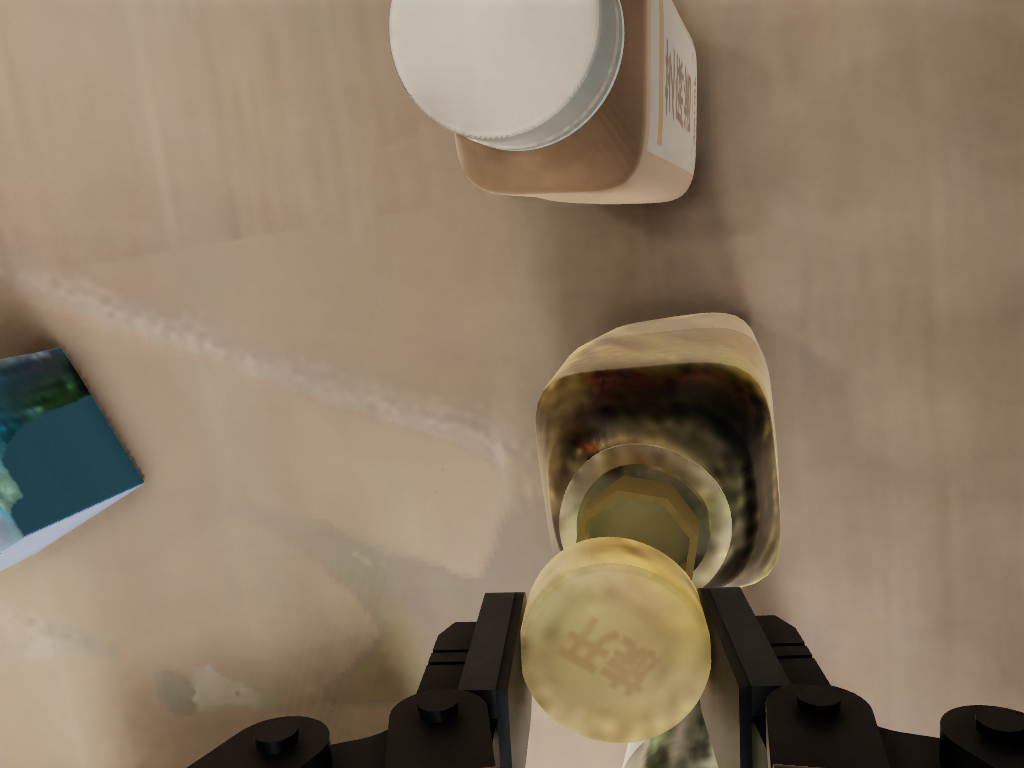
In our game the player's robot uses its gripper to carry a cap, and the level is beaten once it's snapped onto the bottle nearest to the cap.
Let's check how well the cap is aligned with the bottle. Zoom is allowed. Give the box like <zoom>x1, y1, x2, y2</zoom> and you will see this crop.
<zoom>440, 468, 740, 768</zoom>
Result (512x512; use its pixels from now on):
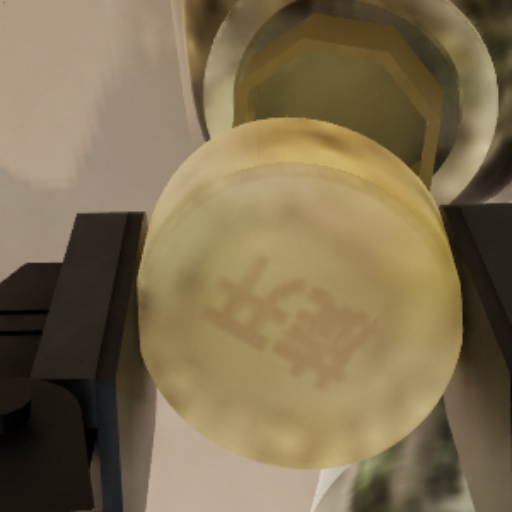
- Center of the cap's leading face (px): [295, 260]
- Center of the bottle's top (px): [332, 140]
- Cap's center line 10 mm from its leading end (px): [301, 297]
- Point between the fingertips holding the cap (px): [297, 329]
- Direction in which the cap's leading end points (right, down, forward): [0.06, -0.07, 1.00]
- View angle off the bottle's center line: 21°
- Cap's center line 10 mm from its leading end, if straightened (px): [282, 306]
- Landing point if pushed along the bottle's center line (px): [322, 167]

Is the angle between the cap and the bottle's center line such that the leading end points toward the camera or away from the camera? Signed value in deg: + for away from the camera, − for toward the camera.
8

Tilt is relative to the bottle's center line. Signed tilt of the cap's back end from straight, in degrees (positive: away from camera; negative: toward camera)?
-8°

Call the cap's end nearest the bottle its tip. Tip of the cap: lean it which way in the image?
Right

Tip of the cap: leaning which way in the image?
Left

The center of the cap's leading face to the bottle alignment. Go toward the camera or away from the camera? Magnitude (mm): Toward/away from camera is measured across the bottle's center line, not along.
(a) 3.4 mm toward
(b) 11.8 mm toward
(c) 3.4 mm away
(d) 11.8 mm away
a

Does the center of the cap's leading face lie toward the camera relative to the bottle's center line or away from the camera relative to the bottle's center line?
Away

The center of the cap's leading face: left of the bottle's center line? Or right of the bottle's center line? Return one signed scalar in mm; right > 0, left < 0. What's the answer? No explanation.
-0.2
